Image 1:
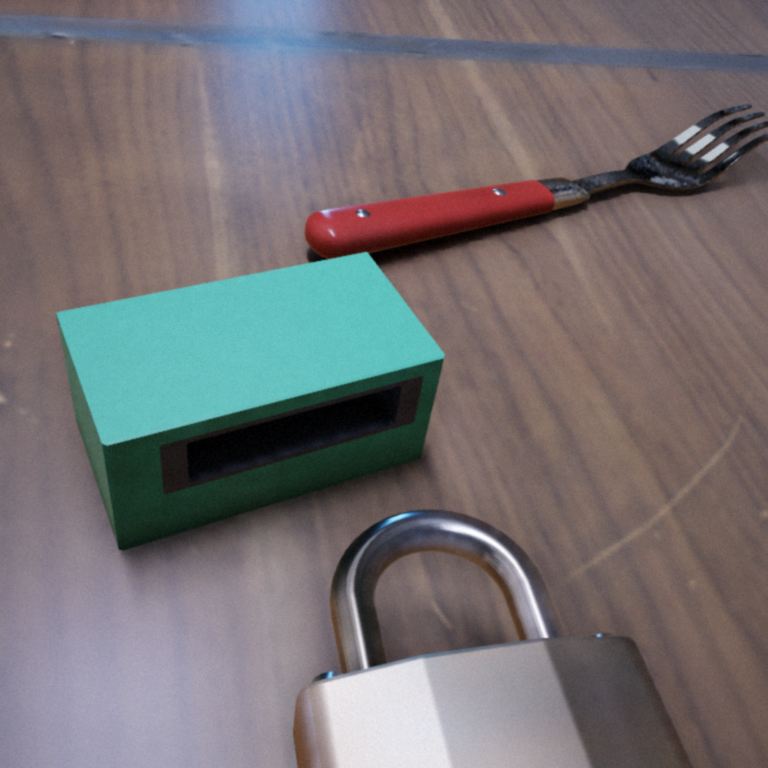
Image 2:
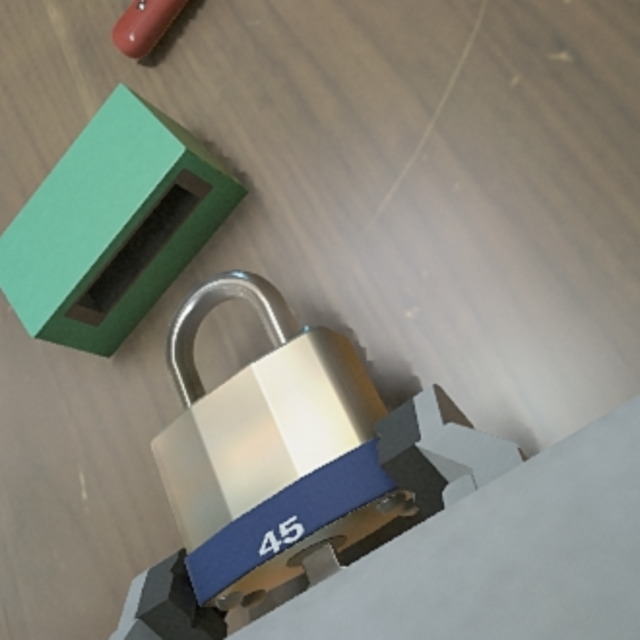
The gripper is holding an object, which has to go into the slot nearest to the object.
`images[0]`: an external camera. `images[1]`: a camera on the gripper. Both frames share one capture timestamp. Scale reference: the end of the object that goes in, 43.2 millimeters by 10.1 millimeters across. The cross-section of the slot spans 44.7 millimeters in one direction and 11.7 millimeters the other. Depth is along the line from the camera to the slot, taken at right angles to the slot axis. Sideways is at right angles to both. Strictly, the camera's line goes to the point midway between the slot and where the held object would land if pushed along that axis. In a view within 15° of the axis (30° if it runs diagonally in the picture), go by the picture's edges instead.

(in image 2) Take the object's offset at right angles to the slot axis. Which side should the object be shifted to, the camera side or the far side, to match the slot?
The far side, 8.6 mm.
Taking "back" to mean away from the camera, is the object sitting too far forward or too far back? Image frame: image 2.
too far forward
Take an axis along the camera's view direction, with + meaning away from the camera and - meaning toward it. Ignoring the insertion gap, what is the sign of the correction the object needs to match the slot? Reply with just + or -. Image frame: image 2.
+
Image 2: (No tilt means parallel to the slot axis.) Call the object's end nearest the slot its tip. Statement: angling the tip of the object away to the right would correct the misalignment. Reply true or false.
false
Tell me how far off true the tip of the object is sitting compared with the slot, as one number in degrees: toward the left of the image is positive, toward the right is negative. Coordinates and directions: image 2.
-14°
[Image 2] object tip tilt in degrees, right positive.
14
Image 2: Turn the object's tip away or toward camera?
away
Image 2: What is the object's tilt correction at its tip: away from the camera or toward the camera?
The tip needs 3° away from the camera.
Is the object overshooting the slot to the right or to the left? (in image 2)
right
